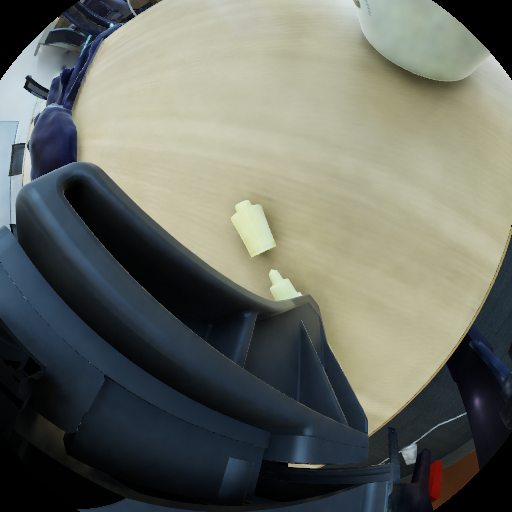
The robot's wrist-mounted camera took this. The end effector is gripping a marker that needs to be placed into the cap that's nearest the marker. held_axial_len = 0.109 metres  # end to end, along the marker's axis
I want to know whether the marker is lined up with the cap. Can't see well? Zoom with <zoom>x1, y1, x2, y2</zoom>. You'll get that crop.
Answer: <zoom>230, 240, 330, 340</zoom>
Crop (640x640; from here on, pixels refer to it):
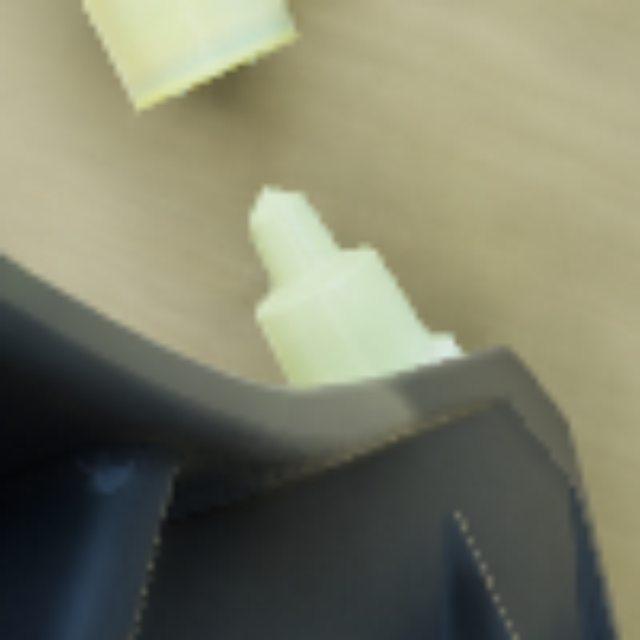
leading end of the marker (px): [262, 188]
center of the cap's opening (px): [218, 74]
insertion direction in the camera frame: [-0.42, -0.91, 0.01]
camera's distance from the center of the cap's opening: 12.0 cm
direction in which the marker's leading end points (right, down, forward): [-0.49, -0.87, 0.03]
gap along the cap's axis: 10.4 mm
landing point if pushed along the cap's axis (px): [211, 77]

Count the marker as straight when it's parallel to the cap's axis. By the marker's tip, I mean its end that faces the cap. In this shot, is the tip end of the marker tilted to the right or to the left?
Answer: It's tilted to the left.

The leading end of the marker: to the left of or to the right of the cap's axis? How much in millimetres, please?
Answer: 0.6 mm left
